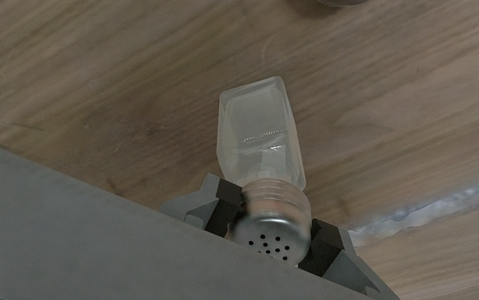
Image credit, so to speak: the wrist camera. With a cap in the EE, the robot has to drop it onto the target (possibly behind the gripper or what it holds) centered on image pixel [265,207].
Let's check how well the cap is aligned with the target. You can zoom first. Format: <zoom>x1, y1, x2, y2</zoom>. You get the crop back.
<zoom>200, 150, 350, 300</zoom>
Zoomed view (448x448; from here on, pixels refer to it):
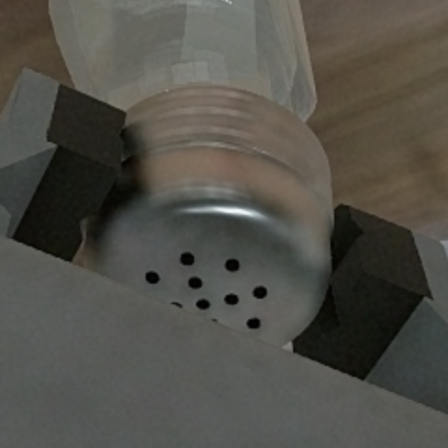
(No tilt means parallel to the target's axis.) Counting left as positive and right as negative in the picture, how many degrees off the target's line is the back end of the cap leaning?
6°
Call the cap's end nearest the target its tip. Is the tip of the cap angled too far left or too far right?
Too far right
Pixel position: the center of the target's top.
[194, 170]
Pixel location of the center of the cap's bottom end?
[210, 181]
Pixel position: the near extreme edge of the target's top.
[187, 82]
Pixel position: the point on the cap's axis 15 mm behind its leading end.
[206, 259]
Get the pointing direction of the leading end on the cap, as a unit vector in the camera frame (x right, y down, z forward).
[0.11, -0.52, 0.85]
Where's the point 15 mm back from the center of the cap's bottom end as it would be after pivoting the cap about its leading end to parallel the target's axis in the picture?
[217, 259]
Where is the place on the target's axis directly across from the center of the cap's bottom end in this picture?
[195, 180]
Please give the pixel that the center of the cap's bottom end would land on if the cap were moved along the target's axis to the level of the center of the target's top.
[210, 171]
